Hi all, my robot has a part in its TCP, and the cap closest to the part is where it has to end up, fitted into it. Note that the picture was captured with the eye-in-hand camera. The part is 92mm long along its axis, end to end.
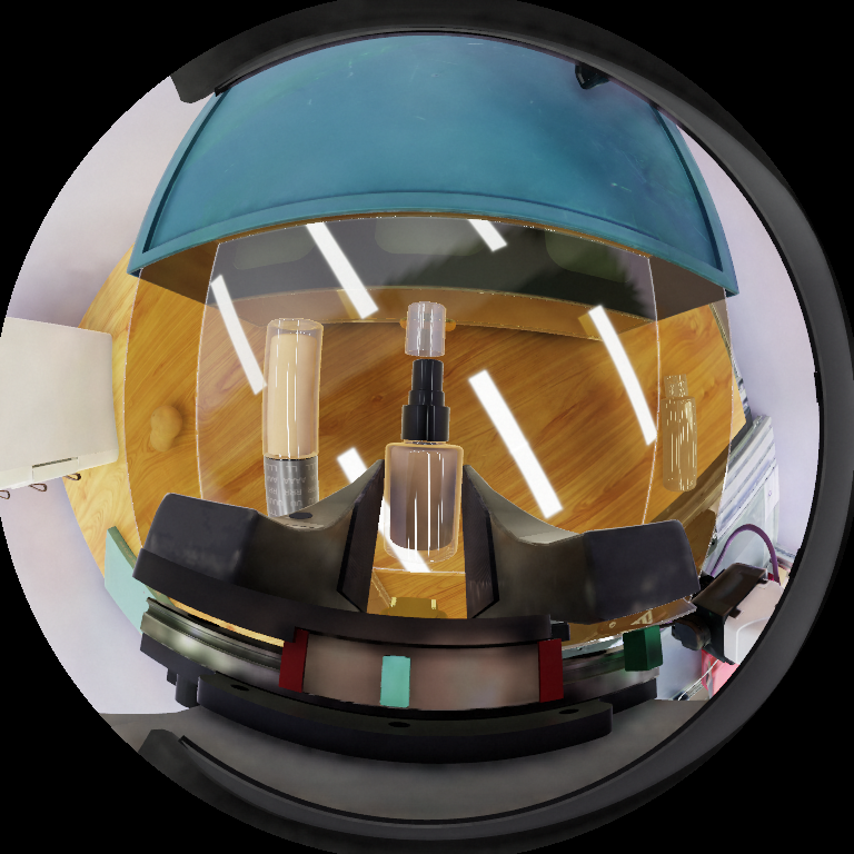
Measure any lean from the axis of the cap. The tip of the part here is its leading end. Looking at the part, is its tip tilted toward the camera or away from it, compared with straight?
away

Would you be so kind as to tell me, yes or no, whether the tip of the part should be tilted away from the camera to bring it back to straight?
No

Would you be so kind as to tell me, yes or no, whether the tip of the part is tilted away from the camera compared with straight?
Yes

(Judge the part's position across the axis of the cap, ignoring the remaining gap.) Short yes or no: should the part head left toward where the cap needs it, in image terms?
Yes
